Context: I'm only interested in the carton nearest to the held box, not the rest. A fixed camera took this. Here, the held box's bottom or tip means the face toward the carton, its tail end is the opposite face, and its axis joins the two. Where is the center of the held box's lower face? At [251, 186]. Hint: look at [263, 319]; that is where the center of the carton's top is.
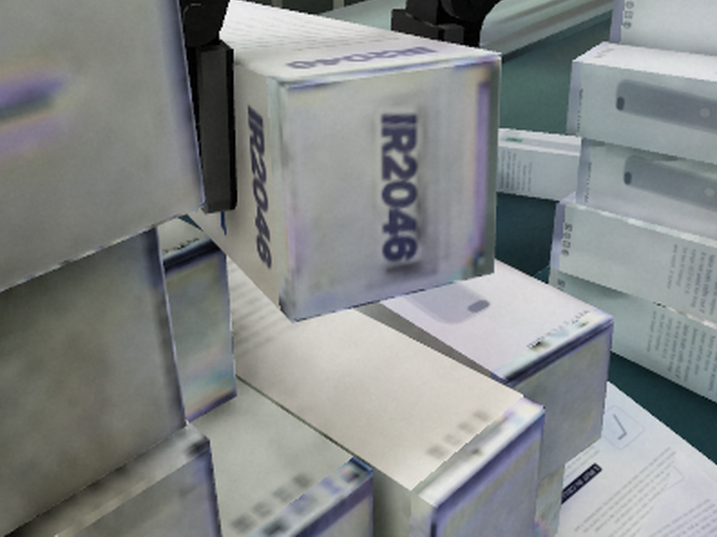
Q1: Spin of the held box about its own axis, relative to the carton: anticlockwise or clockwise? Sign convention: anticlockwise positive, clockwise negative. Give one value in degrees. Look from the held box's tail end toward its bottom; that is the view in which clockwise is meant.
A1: -19

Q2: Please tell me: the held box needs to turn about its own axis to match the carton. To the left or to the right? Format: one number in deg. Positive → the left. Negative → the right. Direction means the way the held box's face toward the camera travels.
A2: -19

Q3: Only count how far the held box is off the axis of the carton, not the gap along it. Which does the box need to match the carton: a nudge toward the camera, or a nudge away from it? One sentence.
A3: It needs a nudge toward the camera.

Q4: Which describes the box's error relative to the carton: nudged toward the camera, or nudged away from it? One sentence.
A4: It's nudged away from the camera.
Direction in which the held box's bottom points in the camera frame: [0.05, 0.95, 0.32]

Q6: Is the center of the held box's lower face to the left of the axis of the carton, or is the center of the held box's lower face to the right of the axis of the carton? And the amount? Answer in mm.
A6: 0.3 mm left
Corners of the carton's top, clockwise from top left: [61, 259], [168, 214], [549, 405], [434, 507]

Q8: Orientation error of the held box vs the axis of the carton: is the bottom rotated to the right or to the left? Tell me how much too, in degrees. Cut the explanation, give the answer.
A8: 1° left

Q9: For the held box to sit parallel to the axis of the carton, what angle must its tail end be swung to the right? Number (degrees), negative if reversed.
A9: -1
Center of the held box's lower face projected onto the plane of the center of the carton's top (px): [262, 315]

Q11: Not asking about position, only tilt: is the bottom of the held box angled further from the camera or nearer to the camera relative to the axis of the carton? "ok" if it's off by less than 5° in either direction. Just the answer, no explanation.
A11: Nearer

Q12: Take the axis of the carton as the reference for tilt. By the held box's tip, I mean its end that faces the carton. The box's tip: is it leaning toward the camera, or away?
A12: toward
